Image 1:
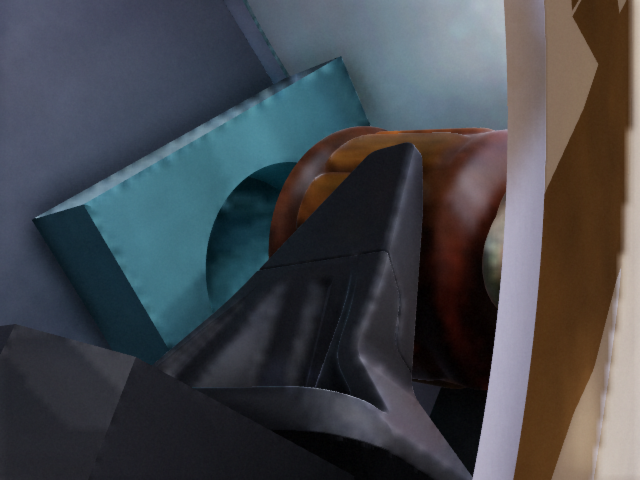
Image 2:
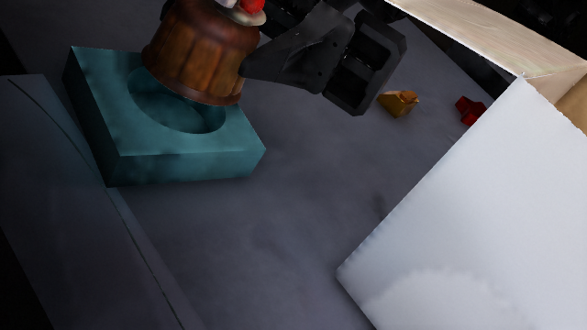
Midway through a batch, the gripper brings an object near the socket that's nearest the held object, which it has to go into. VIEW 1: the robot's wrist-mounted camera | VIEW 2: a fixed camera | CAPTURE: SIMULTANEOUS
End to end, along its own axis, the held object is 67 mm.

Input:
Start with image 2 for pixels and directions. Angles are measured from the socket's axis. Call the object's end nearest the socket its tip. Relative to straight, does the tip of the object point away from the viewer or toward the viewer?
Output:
toward

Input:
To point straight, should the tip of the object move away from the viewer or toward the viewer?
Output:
away

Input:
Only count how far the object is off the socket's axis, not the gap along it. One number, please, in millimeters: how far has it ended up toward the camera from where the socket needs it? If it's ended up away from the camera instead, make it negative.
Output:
+5 mm
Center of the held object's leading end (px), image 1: (359, 250)
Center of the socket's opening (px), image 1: (303, 275)
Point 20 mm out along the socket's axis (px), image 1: (356, 270)
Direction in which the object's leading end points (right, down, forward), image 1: [-0.71, -0.04, 0.70]
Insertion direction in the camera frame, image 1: [-0.72, 0.10, 0.69]
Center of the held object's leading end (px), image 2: (191, 76)
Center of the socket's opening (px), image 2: (178, 98)
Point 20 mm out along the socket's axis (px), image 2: (189, 74)
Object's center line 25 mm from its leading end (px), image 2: (207, 42)
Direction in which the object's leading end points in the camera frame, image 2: [-0.47, 0.75, 0.46]
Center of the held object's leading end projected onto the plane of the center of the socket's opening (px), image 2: (178, 103)
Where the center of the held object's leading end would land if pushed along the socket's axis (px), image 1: (299, 257)

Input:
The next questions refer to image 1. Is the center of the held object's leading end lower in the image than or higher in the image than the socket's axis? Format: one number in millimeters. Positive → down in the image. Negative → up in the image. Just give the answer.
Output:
-5
